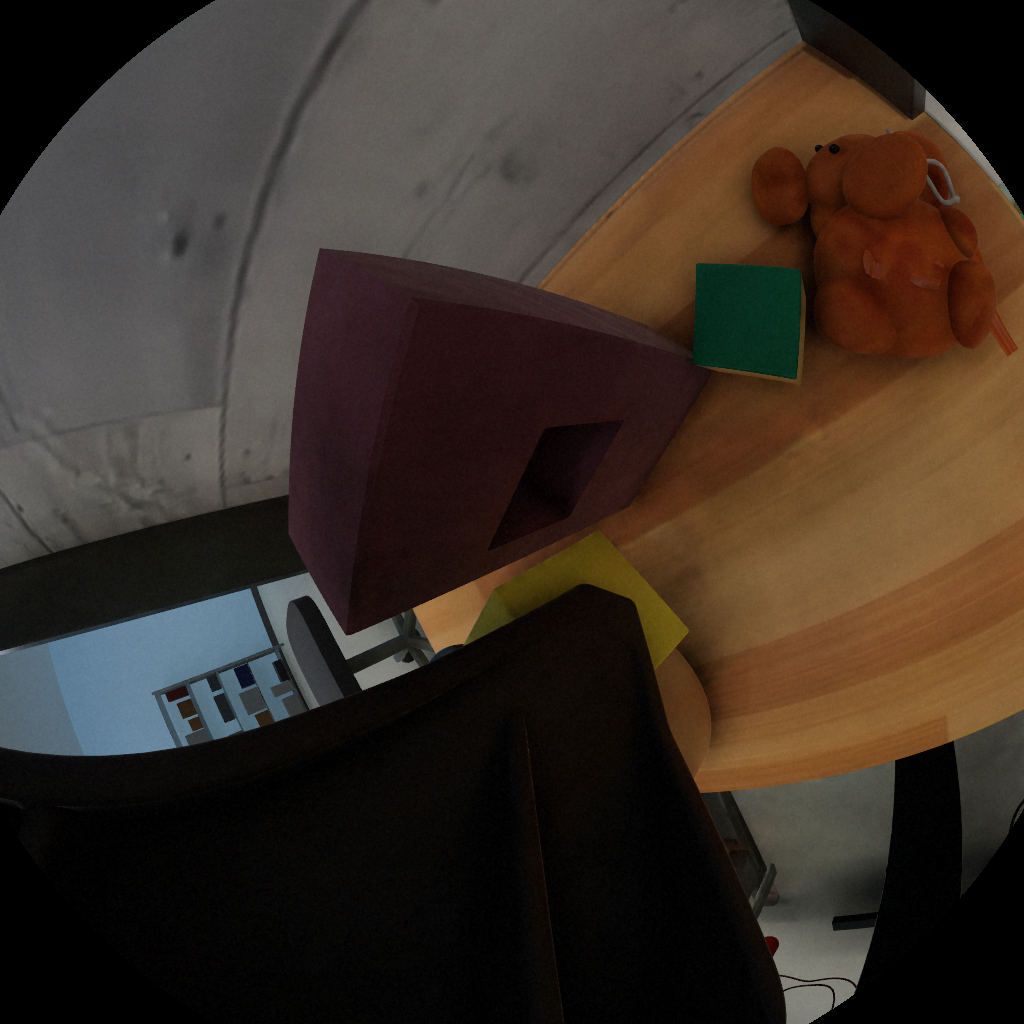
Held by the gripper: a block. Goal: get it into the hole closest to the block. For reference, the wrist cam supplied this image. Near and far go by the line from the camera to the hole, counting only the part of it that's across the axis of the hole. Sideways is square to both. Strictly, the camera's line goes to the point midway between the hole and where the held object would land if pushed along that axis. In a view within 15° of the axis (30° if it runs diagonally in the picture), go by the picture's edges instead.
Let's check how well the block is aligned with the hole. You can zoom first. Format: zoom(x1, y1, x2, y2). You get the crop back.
zoom(250, 330, 690, 770)
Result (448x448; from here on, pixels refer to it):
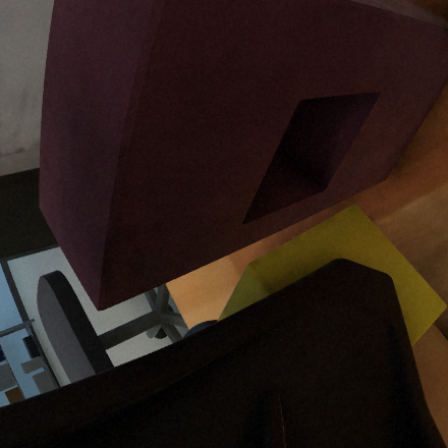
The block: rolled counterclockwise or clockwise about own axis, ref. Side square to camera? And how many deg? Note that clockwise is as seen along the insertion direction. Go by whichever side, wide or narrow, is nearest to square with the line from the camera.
34° clockwise
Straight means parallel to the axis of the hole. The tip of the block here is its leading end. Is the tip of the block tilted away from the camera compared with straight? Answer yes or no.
no
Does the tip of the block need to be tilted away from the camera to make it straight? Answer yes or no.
yes
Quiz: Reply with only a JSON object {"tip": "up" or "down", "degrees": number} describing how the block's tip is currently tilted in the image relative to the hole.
{"tip": "up", "degrees": 5}
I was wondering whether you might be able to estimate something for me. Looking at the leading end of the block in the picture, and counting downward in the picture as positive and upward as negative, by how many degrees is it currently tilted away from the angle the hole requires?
-5°
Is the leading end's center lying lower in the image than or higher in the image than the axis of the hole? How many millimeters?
22.7 mm lower
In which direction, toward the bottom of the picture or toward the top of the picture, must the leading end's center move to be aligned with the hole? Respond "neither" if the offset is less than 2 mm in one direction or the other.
Up
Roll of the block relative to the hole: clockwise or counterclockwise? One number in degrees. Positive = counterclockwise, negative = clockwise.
+9
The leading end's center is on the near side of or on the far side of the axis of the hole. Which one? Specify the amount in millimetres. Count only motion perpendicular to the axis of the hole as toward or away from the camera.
2.6 mm to the near side
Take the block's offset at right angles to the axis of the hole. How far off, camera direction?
2.6 mm too close to the camera.
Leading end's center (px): [281, 268]
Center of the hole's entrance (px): [315, 155]
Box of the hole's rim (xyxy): [240, 91, 381, 225]
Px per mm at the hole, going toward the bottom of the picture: 4.4
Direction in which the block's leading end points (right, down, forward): [-0.60, -0.70, 0.38]
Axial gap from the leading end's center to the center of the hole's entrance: 13.4 mm
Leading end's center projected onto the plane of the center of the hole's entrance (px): [241, 225]
